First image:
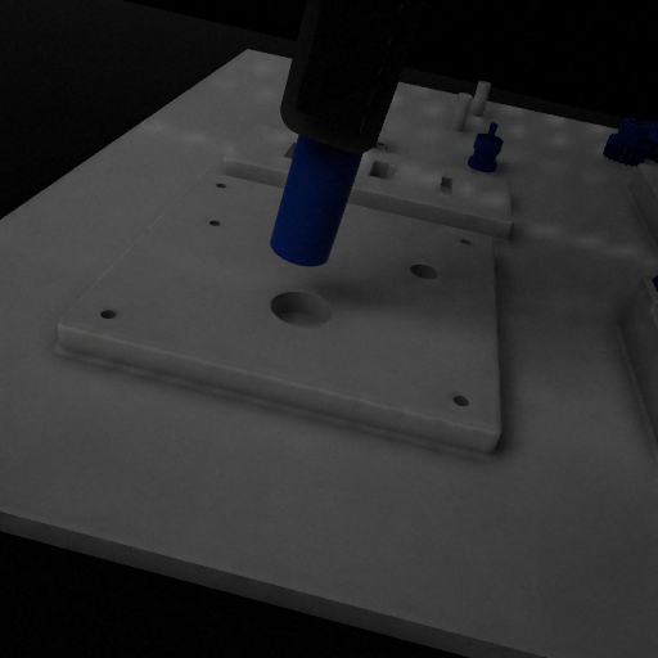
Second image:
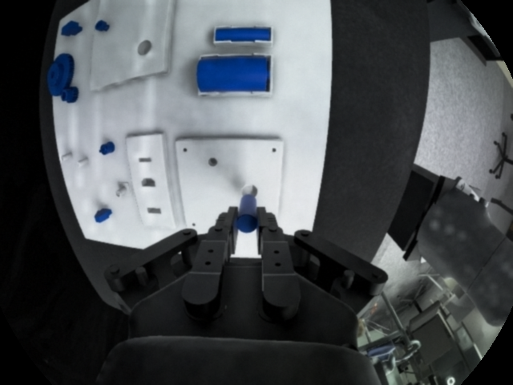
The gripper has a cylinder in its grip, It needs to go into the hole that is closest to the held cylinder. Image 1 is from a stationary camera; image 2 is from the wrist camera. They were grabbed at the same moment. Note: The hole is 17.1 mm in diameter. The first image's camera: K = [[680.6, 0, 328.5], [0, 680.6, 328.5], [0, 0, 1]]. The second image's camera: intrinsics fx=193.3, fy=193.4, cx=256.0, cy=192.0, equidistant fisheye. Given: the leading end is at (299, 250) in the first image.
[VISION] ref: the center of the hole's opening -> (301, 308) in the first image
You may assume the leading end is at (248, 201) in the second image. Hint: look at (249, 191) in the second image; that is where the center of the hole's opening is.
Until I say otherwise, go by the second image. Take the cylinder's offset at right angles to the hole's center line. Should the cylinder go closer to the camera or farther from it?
Closer
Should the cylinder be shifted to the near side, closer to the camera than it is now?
Yes
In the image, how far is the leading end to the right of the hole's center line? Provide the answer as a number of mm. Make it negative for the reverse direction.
-0.2
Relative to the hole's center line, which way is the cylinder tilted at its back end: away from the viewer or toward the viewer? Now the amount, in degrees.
Toward, 7.0 degrees
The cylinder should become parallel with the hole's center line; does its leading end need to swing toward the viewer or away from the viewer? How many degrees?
Toward, 7.0 degrees
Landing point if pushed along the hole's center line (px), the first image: (290, 304)
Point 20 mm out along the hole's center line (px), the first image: (312, 244)
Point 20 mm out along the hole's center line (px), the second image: (248, 200)
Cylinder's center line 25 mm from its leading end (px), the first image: (325, 163)
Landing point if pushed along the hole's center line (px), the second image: (248, 194)
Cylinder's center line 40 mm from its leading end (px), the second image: (247, 219)
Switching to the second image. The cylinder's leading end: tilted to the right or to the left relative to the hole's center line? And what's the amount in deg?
Right, 0.5 degrees
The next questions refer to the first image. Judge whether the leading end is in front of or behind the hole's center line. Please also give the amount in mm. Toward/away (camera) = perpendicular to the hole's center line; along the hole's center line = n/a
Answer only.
Behind, 0.8 mm
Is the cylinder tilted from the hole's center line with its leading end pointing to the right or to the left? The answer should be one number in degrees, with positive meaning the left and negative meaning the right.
7.0
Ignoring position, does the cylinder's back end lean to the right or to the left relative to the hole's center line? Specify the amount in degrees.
Right, 7.0 degrees
